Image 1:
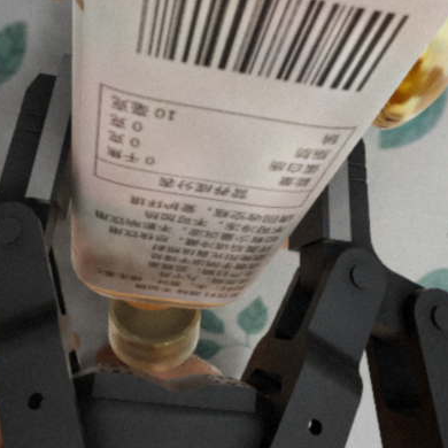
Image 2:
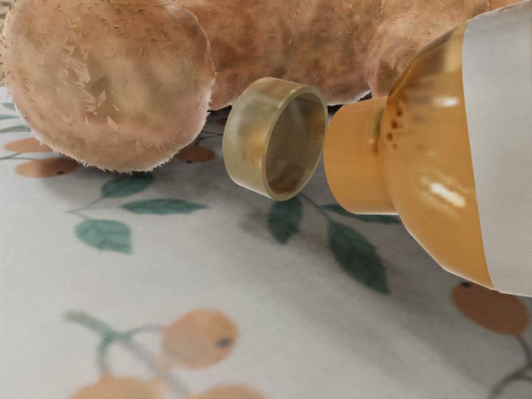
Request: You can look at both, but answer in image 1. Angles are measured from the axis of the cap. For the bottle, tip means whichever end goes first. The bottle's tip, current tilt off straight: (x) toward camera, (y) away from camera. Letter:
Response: y

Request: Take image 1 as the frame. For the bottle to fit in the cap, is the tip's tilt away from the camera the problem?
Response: Yes

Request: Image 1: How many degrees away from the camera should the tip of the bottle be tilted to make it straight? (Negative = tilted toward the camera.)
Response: -24°

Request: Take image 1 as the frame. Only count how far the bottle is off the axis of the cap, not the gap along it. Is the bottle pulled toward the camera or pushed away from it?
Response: pulled

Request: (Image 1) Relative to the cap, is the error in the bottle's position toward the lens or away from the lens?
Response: Toward the lens

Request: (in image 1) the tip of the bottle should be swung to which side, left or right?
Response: right

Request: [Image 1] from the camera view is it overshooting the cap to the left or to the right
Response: to the left

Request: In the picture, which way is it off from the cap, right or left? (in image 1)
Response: left

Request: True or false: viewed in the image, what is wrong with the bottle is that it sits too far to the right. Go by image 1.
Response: False
